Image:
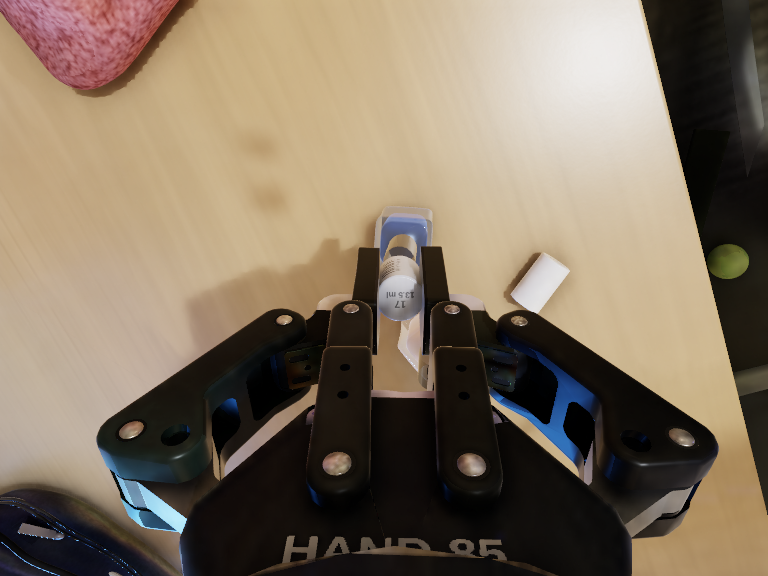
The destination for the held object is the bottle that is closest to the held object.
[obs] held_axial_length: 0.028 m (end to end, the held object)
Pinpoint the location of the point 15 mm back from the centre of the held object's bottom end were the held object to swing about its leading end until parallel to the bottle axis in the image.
(396, 288)
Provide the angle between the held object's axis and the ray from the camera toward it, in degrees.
16
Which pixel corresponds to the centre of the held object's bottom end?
(399, 276)
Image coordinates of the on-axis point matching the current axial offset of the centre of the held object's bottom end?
(397, 269)
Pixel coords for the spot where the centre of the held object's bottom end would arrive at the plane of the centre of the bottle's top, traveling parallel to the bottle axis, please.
(401, 269)
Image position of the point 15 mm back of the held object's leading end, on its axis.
(399, 288)
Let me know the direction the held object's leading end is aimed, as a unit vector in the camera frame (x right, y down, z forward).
[0.02, -0.29, 0.96]
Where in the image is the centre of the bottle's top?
(399, 261)
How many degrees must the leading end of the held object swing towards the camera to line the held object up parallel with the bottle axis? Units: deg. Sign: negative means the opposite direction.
1
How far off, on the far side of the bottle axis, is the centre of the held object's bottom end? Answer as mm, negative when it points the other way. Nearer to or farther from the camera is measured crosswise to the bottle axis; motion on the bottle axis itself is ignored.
2.9
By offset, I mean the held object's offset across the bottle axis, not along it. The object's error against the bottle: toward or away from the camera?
Away
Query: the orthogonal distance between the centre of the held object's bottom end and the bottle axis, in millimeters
3.2
